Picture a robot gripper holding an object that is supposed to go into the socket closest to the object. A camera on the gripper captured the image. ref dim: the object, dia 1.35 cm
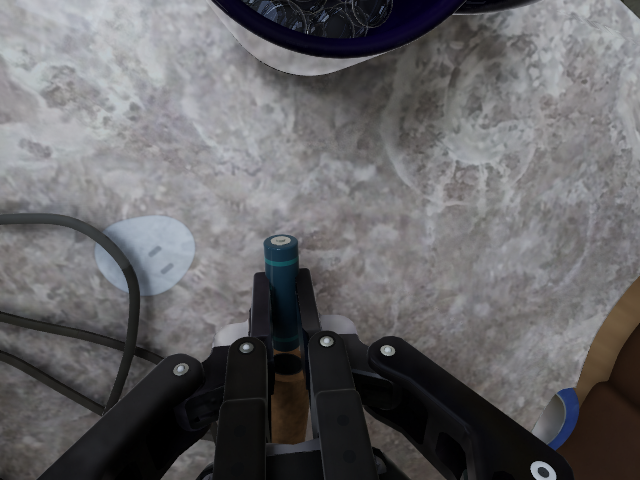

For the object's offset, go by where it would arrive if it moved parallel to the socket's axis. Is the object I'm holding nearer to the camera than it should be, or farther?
It's farther than it should be.
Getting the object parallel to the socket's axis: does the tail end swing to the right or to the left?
Right
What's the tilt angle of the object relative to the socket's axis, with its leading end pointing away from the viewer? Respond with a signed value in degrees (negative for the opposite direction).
+7
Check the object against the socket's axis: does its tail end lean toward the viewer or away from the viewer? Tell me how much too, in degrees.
7 degrees toward
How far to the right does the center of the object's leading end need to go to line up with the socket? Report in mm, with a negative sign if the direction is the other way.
+1
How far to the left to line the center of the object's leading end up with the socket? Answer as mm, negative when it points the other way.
-1
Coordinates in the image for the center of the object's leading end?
(286, 342)
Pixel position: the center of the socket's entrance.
(285, 363)
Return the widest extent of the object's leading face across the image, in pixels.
31
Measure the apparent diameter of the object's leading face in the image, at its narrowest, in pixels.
20
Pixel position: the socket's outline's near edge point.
(284, 374)
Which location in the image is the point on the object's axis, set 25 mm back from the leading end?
(283, 294)
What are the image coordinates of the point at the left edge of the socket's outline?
(269, 362)
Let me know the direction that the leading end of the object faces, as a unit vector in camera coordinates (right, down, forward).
[0.01, 0.90, 0.43]
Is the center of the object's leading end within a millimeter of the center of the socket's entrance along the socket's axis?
No
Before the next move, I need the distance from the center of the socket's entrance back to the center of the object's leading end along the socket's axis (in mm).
8
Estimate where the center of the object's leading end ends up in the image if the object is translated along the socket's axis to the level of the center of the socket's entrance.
(284, 358)
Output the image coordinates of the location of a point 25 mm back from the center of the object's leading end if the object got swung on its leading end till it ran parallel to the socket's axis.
(290, 290)
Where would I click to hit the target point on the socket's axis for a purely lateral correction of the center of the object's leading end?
(287, 348)
